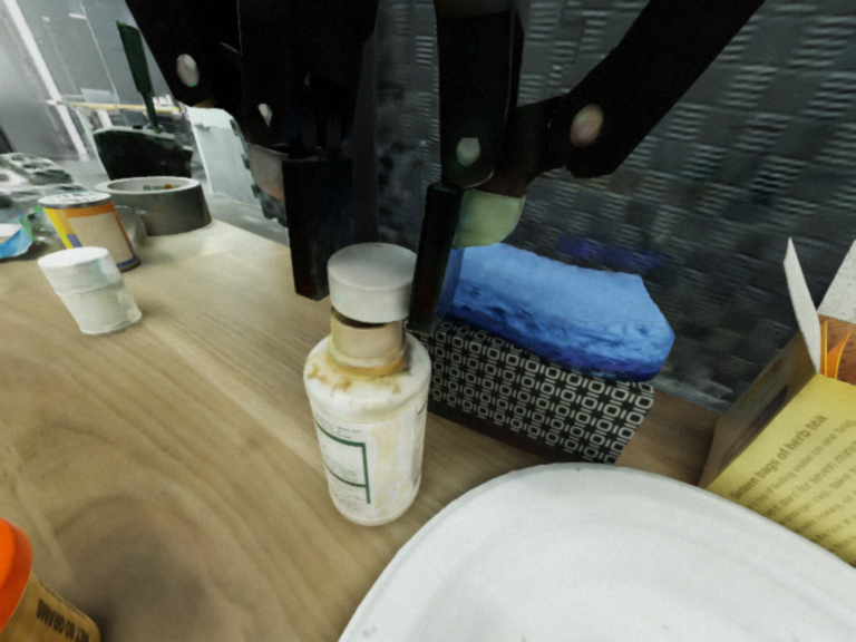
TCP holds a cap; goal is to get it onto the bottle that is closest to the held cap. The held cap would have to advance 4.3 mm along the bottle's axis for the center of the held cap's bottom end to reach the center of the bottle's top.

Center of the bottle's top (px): [366, 309]
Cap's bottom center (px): [377, 295]
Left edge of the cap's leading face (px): [330, 296]
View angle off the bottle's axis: 59°
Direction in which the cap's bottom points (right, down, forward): [-0.09, 0.78, 0.62]
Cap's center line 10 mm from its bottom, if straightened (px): [376, 264]
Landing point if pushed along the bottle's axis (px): [378, 307]
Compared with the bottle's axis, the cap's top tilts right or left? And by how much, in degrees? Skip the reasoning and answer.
1° right
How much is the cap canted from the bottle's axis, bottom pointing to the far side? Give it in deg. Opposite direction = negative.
+5
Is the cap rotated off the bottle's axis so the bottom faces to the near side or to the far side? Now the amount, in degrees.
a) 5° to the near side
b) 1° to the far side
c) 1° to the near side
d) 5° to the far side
d
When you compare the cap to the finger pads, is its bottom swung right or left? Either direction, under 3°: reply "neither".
neither
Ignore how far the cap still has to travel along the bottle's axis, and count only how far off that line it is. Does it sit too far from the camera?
Yes.
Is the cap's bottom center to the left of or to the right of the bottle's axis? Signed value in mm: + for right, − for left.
+3.6
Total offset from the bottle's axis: 3.8 mm
